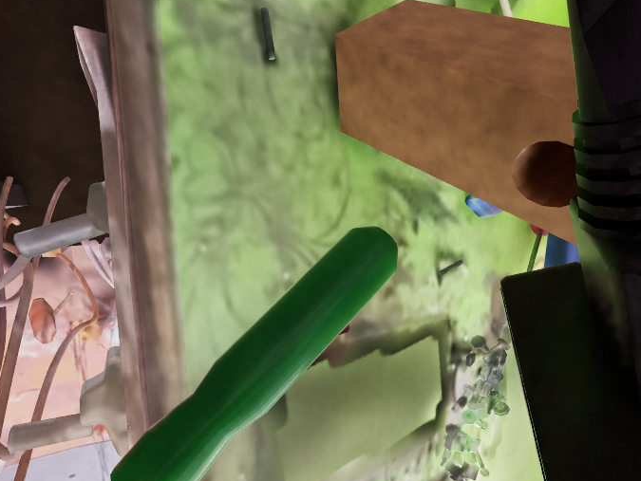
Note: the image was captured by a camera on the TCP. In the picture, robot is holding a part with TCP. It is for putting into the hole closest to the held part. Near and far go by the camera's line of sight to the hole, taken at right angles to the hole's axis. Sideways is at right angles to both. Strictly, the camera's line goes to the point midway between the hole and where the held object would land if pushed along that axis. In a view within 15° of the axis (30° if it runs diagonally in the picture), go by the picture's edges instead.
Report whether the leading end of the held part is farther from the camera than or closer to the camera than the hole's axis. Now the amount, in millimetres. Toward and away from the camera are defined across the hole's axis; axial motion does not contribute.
19.1 mm farther
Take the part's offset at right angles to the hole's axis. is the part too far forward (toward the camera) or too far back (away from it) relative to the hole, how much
too far back, 19.1 mm
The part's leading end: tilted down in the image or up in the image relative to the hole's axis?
up
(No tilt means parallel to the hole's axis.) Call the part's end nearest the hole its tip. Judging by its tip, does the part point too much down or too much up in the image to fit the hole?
up
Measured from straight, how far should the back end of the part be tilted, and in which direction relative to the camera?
6°, toward the camera
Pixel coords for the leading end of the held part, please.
[383, 239]
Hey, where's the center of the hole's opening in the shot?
[549, 175]
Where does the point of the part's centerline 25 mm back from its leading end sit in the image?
[319, 303]
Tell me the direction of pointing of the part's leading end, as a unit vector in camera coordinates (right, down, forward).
[0.70, -0.66, 0.28]
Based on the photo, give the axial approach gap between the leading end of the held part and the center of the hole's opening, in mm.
35.4
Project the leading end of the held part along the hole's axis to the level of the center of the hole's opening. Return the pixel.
[458, 175]
